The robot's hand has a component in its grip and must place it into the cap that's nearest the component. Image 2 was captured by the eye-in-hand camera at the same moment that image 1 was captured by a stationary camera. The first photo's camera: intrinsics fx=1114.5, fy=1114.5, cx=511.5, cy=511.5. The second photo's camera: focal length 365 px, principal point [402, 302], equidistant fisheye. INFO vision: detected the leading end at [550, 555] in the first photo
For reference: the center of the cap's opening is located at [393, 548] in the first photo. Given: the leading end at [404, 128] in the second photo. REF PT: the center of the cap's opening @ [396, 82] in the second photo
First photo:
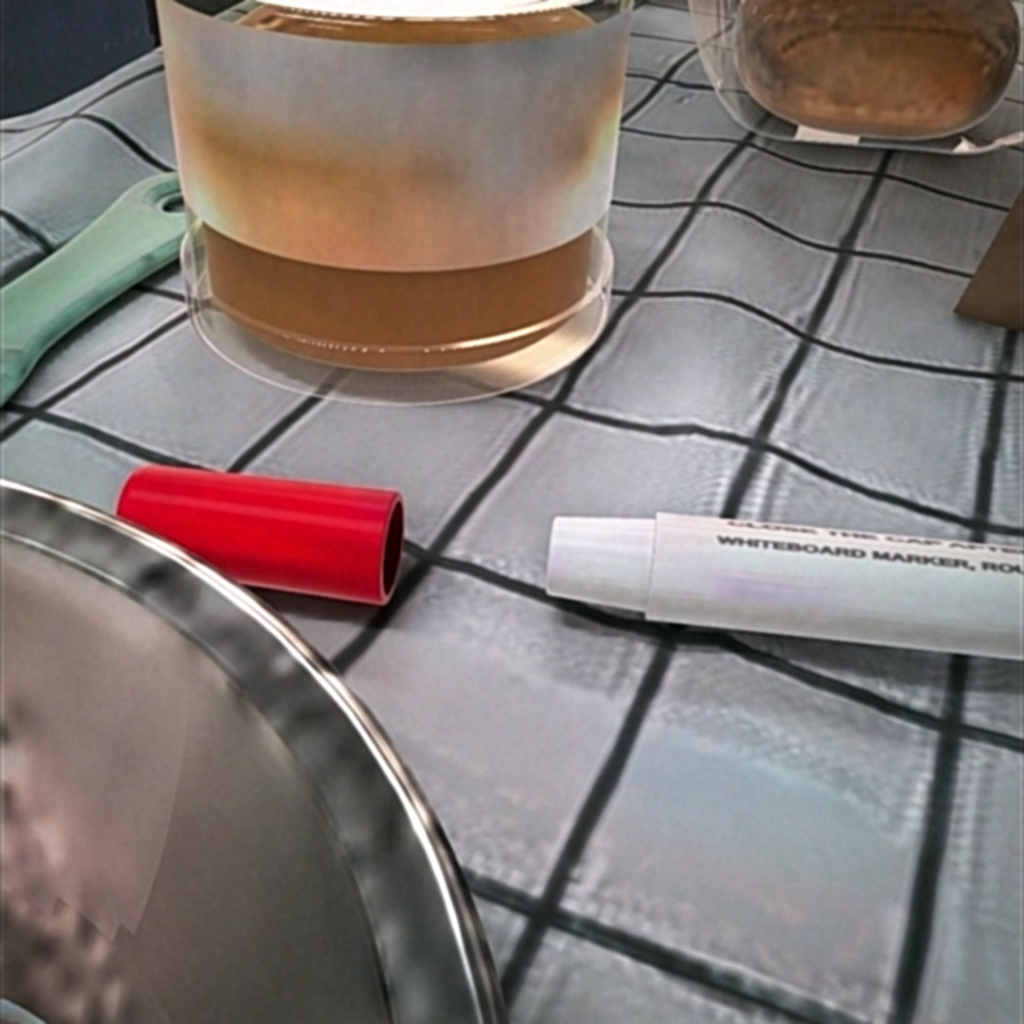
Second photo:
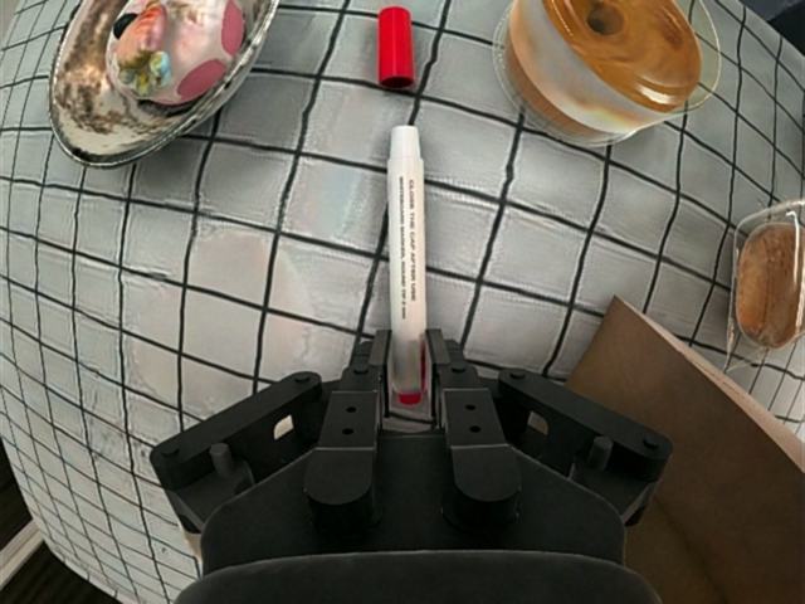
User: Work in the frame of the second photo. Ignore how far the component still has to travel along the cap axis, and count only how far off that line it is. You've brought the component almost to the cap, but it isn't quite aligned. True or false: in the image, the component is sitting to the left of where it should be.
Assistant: False
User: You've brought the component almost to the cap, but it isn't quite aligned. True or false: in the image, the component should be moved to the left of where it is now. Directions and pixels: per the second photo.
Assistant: True
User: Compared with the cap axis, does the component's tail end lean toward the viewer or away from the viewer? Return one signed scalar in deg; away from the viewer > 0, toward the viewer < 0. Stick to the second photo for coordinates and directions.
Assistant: -3
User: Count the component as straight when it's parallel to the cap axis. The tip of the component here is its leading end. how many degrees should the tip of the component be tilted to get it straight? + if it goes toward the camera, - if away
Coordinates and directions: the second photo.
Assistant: +3°
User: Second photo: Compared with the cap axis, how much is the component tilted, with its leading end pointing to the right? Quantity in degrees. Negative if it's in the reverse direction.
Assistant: 1
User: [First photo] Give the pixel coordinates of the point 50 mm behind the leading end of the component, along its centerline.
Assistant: [917, 592]
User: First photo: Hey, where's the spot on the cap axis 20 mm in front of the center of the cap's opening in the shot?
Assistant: [534, 566]
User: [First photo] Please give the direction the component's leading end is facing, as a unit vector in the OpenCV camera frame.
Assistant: [-0.99, -0.10, 0.11]
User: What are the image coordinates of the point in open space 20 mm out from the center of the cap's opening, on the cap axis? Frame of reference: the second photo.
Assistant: [398, 125]
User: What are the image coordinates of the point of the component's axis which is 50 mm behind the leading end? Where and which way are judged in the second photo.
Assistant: [407, 245]
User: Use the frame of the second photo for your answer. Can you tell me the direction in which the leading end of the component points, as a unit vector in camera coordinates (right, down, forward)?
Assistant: [-0.02, -0.99, -0.17]
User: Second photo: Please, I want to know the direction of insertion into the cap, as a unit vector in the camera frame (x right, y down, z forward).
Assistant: [-0.03, -0.98, -0.21]
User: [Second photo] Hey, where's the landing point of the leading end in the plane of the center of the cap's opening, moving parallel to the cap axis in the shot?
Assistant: [402, 82]
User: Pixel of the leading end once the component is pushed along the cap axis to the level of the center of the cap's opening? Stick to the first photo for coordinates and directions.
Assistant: [397, 535]
